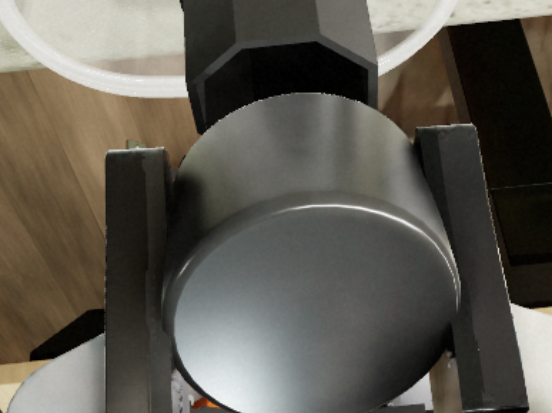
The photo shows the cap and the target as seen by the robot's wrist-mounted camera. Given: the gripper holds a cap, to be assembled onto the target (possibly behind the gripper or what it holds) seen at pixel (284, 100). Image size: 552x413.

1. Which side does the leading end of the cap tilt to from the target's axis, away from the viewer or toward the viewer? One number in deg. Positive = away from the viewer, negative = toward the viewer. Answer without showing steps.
+24.6

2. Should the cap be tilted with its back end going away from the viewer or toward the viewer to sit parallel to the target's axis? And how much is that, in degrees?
away, 24.6°
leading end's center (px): (299, 204)
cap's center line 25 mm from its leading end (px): (314, 326)
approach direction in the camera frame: [-0.10, -0.82, 0.57]
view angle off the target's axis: 51.7°
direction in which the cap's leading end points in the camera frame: [-0.09, -0.51, 0.86]
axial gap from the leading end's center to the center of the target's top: 18 mm
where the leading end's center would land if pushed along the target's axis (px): (287, 100)
